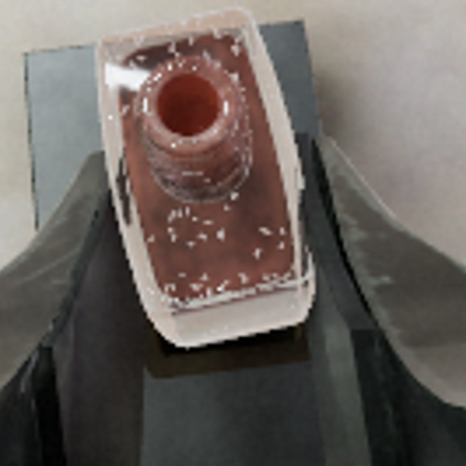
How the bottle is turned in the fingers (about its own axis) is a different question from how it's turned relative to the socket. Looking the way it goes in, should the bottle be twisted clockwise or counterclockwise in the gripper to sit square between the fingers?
It should be twisted clockwise in the gripper.

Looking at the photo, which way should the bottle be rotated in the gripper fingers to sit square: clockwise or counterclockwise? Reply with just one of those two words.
clockwise

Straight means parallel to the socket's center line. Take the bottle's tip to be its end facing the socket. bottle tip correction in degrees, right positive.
-3

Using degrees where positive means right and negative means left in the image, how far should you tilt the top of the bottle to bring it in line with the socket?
3°

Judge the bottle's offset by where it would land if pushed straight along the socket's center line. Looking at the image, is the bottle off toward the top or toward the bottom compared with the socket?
It's off toward the bottom of the image.

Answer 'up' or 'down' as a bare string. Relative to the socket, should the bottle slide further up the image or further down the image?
up

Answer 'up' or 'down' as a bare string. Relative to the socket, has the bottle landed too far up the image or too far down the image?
down

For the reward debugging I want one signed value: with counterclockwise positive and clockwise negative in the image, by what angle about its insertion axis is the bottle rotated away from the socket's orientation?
5°

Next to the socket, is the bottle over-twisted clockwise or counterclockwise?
counterclockwise

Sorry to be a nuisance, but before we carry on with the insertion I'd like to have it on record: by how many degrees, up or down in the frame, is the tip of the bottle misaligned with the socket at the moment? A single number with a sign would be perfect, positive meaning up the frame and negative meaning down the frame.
-3°
